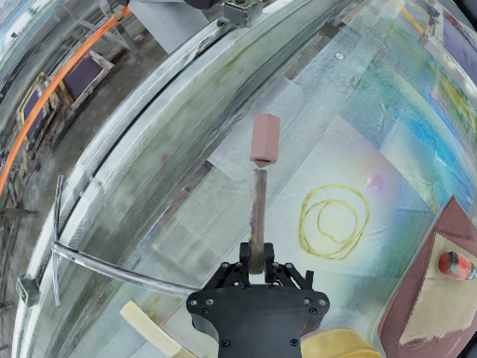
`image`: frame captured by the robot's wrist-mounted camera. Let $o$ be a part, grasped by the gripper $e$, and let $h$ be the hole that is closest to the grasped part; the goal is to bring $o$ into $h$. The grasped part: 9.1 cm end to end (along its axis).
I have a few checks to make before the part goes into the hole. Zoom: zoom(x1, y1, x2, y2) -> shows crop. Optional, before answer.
zoom(210, 140, 310, 240)
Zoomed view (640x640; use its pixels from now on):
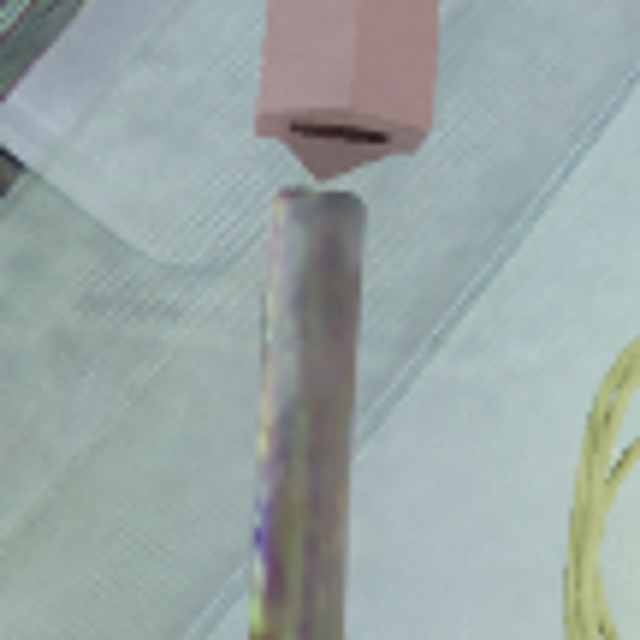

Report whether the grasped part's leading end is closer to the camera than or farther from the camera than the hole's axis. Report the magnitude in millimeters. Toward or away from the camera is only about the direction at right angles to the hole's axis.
Unclear from this view: somewhere between 1.0 mm closer and 13.0 mm farther. I'd look again from closer, or from another side.

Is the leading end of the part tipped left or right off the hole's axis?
Left

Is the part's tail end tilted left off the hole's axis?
No

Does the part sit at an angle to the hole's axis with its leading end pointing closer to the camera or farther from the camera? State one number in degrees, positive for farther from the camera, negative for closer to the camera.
-1.1

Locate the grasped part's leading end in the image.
(317, 191)

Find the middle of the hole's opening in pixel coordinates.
(340, 133)

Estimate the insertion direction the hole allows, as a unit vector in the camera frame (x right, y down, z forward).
[0.11, -0.98, 0.14]

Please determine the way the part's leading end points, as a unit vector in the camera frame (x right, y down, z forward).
[0.04, -0.99, 0.13]

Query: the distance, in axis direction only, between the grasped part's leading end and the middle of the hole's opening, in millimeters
7.7 mm

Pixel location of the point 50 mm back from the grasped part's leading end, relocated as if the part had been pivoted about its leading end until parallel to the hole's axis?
(278, 567)

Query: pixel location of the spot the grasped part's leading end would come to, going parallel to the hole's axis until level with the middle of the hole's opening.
(323, 135)
